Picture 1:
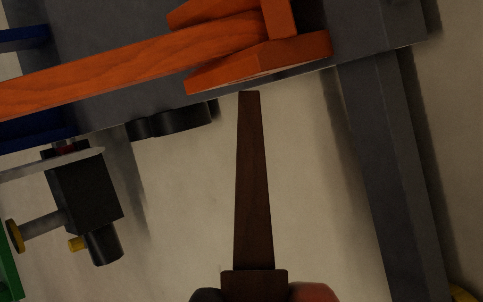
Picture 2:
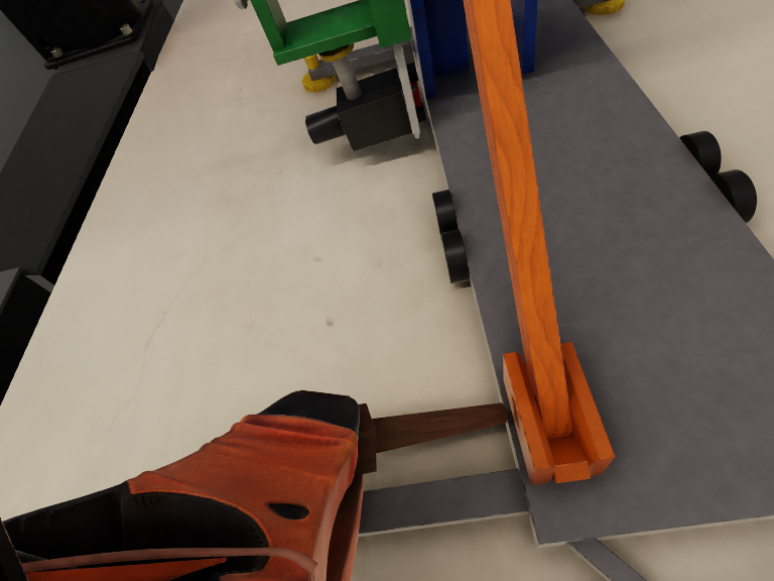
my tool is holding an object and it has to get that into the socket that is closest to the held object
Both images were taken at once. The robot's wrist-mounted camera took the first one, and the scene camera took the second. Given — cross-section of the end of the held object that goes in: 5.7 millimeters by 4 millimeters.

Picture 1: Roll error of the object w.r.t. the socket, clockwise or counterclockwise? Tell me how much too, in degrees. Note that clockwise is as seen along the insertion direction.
6.9 degrees clockwise
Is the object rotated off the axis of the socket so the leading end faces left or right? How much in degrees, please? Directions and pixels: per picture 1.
13.2 degrees right
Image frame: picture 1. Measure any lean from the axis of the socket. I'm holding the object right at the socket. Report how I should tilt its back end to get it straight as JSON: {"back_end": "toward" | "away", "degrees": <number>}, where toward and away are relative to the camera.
{"back_end": "away", "degrees": 17.0}
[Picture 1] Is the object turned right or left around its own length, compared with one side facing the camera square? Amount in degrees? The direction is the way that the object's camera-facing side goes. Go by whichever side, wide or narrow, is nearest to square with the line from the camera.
0.0 degrees
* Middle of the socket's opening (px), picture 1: (247,78)
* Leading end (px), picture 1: (248,92)
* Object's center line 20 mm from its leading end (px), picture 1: (251,178)
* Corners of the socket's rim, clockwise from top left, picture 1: (227,83), (265,72), (266,73), (230,83)
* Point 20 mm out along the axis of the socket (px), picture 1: (270,161)
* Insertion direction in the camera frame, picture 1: [-0.27, -0.96, -0.09]
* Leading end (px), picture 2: (504,412)
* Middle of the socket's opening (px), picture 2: (515,411)
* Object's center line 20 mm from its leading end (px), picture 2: (440,424)
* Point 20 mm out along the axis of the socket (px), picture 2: (448,423)
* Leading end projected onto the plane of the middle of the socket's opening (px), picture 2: (515,410)
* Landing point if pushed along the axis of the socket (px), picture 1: (245,78)
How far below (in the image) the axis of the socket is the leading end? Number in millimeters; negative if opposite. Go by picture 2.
-0.3
